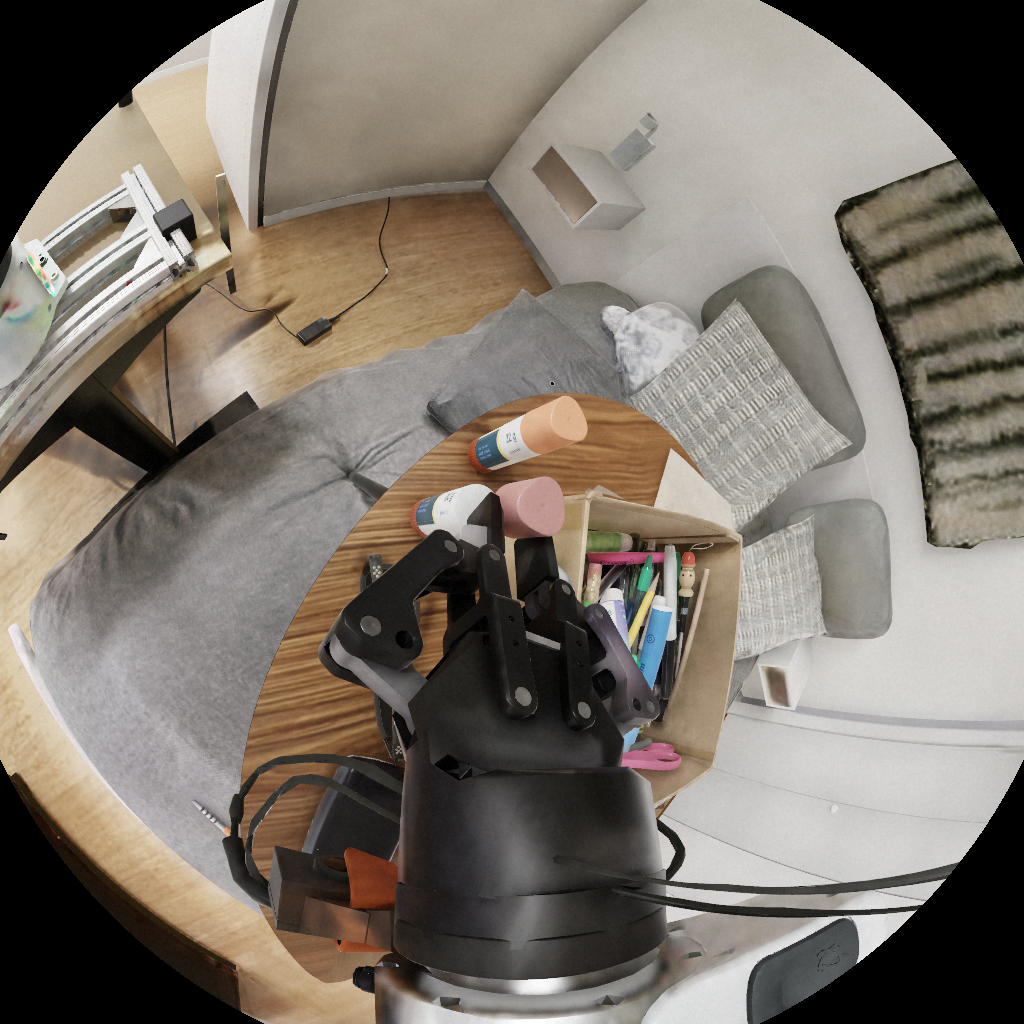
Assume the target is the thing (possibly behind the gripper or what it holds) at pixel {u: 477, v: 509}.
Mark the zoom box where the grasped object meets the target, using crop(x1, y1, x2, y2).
crop(430, 440, 600, 610)
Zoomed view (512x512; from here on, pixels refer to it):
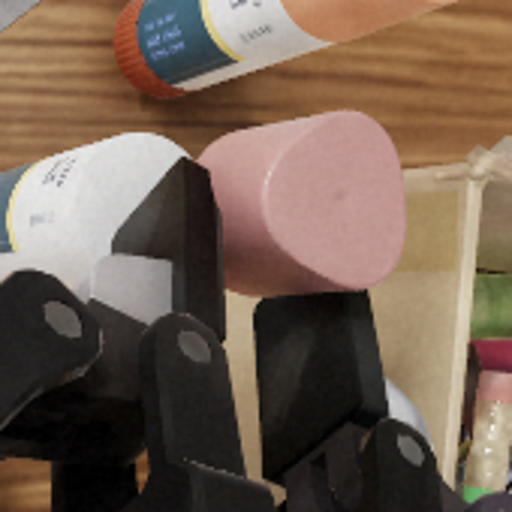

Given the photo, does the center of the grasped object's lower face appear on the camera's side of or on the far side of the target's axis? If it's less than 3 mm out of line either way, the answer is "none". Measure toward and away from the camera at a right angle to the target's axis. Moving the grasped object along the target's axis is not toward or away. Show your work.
Leading end at (256, 213), target at (144, 209)
Gap along the axis ≈ 18.9 mm
Pushed straight on, it lands at (199, 221)
Its miss has a component of 52.7 px away from the camera
Scale that way ≈ 5.01 px/mm
Offset = 52.7 / 5.01 = 10.5 mm
So: Far side

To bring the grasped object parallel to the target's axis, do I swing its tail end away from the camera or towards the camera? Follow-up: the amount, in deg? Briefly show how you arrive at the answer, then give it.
If it were straight, the grasped object would be seen about 32° from end-on
It's seen about 32° from end-on
Its tail end leans 32 - 32 = 0°
So: 0°

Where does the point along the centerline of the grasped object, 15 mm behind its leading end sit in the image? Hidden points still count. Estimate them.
(307, 205)

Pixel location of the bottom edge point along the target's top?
(156, 286)

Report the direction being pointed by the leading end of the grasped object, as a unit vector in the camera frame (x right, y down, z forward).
[-0.52, 0.08, 0.85]

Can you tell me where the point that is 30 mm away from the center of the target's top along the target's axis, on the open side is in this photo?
(233, 193)

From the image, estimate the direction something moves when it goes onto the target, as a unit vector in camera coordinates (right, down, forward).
[-0.53, 0.07, 0.85]

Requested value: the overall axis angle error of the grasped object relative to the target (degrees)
0
